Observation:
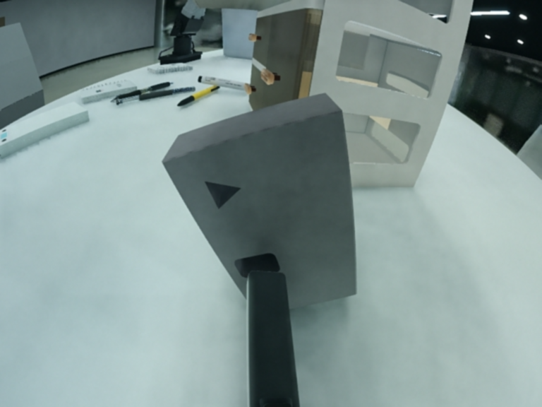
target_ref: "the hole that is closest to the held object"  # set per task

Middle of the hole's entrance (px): (257,266)
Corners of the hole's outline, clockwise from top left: (231,260), (273,251), (281,271), (243,278)
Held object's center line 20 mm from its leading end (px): (268,326)
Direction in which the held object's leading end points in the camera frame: [-0.05, -0.60, 0.80]
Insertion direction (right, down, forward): [-0.04, -0.62, 0.79]
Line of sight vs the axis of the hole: 52 degrees
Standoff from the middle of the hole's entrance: 6.6 mm
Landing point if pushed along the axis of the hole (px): (265,262)
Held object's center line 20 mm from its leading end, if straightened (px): (267,327)
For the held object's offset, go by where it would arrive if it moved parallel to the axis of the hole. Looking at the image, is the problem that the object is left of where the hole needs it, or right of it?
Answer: It's right of it.
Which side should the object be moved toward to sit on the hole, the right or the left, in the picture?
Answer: left
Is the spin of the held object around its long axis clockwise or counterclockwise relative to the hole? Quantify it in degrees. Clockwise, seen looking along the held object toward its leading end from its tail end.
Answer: 23 degrees clockwise
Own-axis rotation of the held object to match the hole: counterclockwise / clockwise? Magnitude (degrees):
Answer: 23 degrees counterclockwise
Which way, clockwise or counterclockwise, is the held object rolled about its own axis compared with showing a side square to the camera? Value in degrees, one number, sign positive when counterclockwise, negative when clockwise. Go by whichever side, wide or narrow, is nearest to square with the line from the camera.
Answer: -8
